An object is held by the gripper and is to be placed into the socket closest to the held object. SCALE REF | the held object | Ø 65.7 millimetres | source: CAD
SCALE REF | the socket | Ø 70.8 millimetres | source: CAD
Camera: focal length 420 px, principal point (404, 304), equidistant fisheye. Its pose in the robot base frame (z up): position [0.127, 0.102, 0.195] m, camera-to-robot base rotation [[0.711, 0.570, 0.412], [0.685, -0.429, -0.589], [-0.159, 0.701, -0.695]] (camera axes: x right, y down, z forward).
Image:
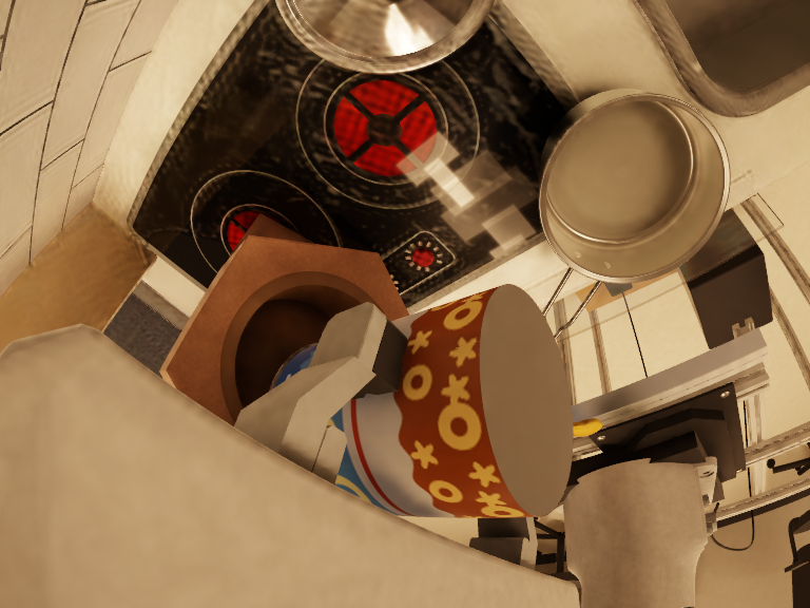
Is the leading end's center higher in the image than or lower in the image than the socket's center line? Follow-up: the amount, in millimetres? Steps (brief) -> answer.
Leading end at (336, 426), socket at (319, 370)
Gap along the axis ≈ 12.2 mm
Pushed straight in, it lands at (323, 423)
Its miss has a component of 52.7 px down in the image
Scale that way ≈ 2.45 px/mm
Offset = 52.7 / 2.45 = 21.5 mm
Final answer: 21.5 mm lower

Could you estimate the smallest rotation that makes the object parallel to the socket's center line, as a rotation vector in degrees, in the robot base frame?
[15, -3, 9]

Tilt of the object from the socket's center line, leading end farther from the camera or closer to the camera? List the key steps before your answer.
If it were straight, the object would be seen about 27° from end-on
It's seen about 42° from end-on
Its rear end leans 42 - 27 = 15° farther from the camera, so its leading end points closer to the camera
Final answer: Closer

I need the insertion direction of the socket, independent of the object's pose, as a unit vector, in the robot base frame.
[0.00, -0.94, -0.35]

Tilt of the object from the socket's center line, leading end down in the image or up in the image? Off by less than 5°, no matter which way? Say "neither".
Down

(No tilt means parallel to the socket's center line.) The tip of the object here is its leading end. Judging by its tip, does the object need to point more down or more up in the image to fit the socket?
up

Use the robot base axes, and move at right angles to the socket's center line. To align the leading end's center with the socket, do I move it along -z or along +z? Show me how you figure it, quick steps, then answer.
Move down in the image ≈ -21.5 mm, along [0.42, -0.32, 0.85]
Move farther from the camera ≈ -3.3 mm, along [0.91, 0.15, -0.39]
z: -21.5 × 0.85 + -3.3 × -0.39 = -17.0 mm
Final answer: -z

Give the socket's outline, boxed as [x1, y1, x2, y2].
[234, 284, 391, 456]

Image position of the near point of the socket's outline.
(235, 359)

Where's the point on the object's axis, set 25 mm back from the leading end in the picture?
(385, 421)

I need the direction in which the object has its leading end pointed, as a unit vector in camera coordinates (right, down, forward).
[-0.77, 0.27, 0.57]
